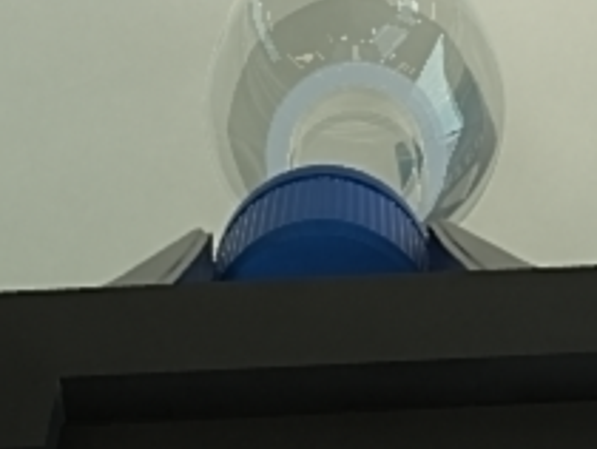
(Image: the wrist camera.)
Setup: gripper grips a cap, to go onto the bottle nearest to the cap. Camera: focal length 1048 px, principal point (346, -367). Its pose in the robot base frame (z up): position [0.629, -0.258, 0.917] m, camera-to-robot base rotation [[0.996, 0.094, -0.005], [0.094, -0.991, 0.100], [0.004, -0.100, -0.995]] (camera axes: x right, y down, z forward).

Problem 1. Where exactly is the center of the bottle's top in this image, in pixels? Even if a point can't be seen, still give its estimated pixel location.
(357, 186)

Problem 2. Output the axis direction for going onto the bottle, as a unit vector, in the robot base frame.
[0.00, 0.00, -1.00]

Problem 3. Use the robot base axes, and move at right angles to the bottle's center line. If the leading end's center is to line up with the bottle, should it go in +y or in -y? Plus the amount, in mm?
+y, 0.7 mm

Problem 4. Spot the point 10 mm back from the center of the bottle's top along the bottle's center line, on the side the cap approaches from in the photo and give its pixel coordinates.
(358, 213)

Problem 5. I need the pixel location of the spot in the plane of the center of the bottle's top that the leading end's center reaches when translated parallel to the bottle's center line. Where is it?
(326, 187)

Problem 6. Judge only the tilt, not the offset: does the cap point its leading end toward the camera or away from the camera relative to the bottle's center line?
Toward

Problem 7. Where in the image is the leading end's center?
(323, 274)

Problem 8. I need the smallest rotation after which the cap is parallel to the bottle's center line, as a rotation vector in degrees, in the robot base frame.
[-4, 0, 0]

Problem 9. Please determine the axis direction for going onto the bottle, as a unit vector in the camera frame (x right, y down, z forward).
[0.00, 0.10, 0.99]

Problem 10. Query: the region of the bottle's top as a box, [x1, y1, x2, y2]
[285, 110, 429, 262]

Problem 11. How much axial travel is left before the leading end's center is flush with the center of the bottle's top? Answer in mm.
28.0 mm
